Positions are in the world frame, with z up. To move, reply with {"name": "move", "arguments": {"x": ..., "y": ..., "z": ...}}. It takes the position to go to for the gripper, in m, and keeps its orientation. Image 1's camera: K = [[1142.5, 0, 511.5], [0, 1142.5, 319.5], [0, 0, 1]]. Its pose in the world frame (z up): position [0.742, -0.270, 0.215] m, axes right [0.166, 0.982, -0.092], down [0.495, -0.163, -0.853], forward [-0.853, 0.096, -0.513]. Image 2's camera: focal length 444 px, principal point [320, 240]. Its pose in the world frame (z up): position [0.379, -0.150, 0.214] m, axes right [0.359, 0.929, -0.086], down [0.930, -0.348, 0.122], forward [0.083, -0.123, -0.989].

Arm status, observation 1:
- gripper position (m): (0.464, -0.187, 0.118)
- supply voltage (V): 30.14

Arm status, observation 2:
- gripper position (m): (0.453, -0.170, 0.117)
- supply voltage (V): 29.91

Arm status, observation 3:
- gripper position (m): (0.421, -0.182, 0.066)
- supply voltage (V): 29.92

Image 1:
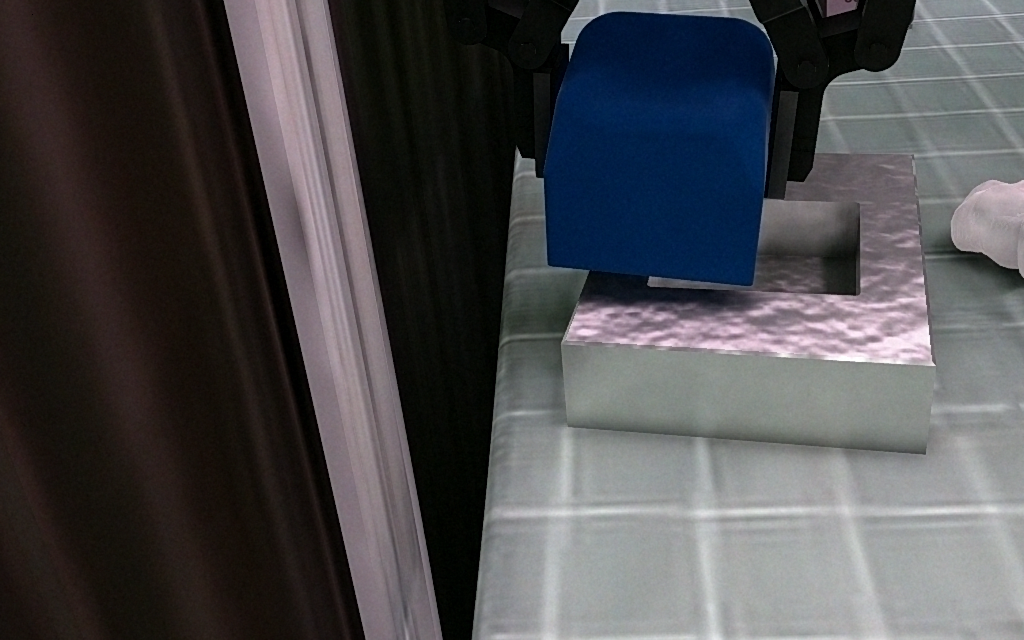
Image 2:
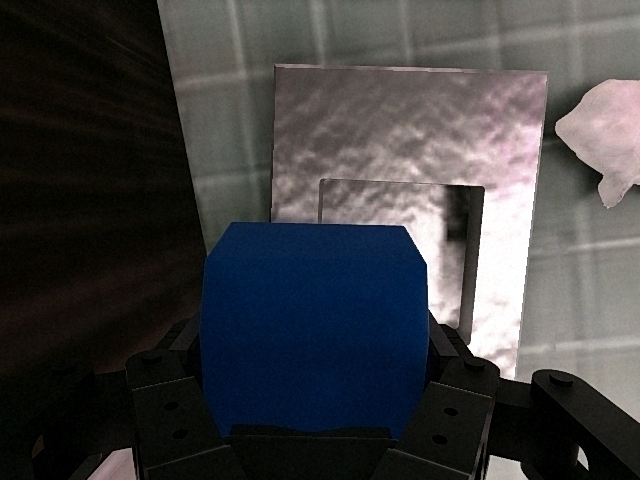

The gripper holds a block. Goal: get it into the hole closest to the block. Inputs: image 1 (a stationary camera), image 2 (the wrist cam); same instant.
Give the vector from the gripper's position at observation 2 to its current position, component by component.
(-0.032, -0.012, -0.051)
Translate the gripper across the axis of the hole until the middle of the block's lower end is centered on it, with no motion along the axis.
{"name": "move", "arguments": {"x": 0.420, "y": -0.148, "z": 0.066}}
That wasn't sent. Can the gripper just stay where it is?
{"name": "move", "arguments": {"x": 0.421, "y": -0.182, "z": 0.066}}
